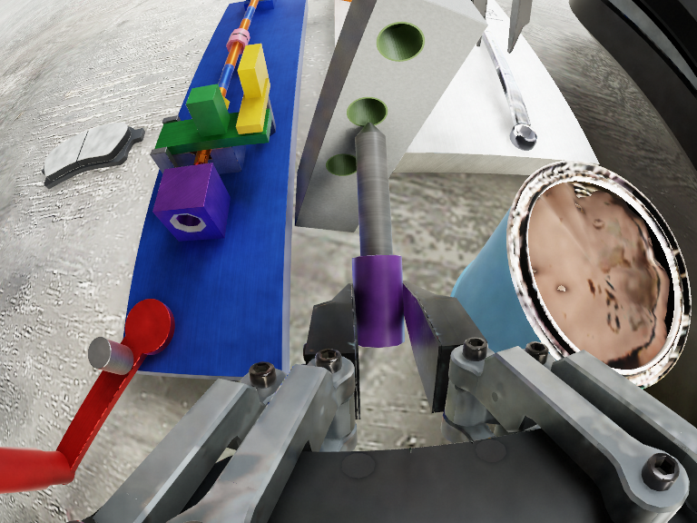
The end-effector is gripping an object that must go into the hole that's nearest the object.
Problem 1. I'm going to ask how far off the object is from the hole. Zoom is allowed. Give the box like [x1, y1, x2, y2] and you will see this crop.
[260, 60, 440, 240]
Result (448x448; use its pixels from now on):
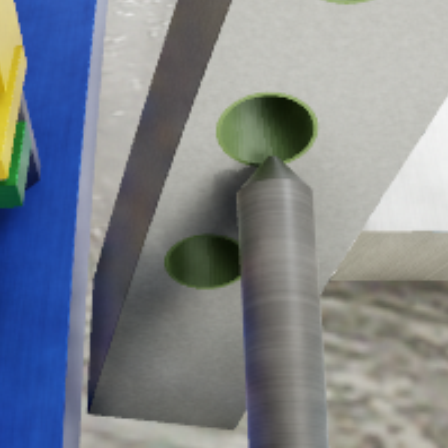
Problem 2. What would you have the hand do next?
Tilt the object's back end 2° right and 21° to the near side, pivoting on its leading end. Move the object 6 mm to the near side. Then guide it straight in.
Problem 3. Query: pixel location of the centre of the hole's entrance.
(267, 130)
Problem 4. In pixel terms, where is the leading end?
(272, 158)
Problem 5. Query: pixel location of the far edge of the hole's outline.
(271, 163)
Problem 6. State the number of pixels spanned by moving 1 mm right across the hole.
6.4
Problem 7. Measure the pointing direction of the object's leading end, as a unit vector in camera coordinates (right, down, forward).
[-0.04, -1.00, 0.06]
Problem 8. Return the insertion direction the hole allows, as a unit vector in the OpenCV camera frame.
[-0.04, -0.91, 0.41]
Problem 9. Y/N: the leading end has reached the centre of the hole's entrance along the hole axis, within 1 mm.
Yes
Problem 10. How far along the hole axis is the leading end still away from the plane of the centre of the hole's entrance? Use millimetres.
0 mm
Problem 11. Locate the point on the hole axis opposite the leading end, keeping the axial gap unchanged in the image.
(267, 132)
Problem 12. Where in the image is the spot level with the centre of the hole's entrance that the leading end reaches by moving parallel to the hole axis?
(272, 156)
